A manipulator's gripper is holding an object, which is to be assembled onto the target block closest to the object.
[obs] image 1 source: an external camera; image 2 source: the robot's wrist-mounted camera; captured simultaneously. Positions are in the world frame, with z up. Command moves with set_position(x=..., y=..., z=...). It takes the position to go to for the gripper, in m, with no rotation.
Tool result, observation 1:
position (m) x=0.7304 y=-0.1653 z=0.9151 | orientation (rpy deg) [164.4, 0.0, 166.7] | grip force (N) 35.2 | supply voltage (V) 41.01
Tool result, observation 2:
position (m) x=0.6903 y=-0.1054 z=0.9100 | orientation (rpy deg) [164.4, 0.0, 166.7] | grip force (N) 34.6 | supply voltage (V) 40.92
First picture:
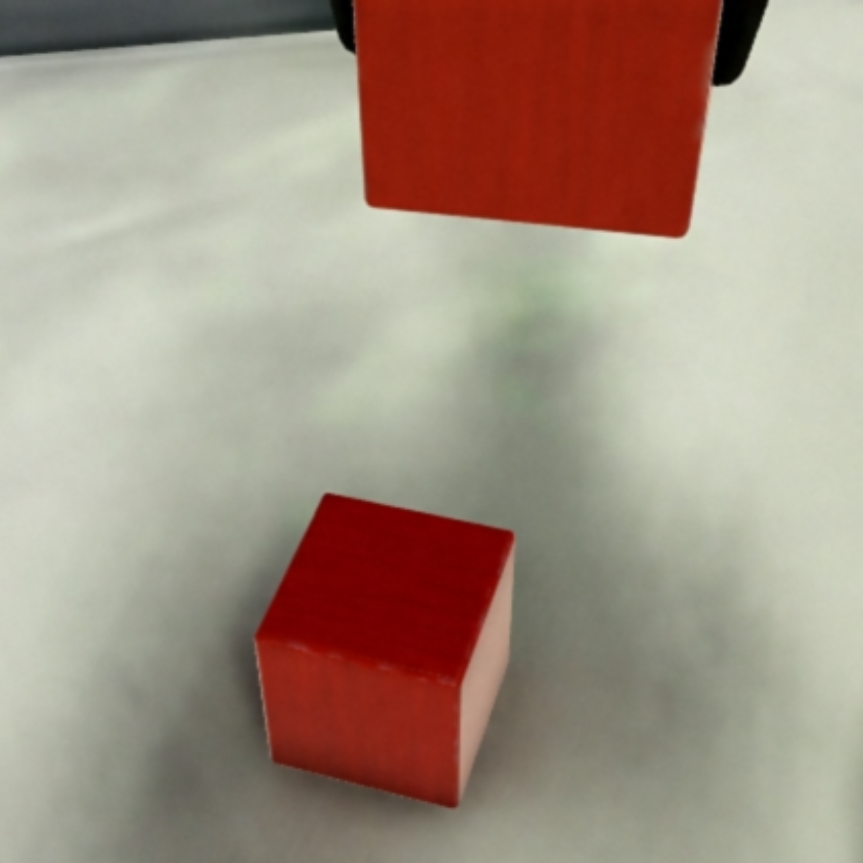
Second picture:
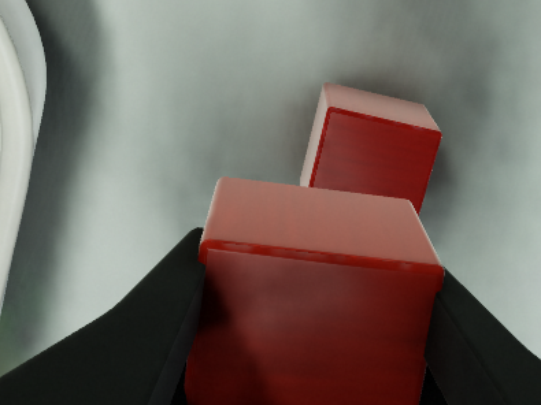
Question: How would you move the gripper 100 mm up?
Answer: set_position(x=0.6903, y=-0.1054, z=1.0100)

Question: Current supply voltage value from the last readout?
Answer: 40.92 V
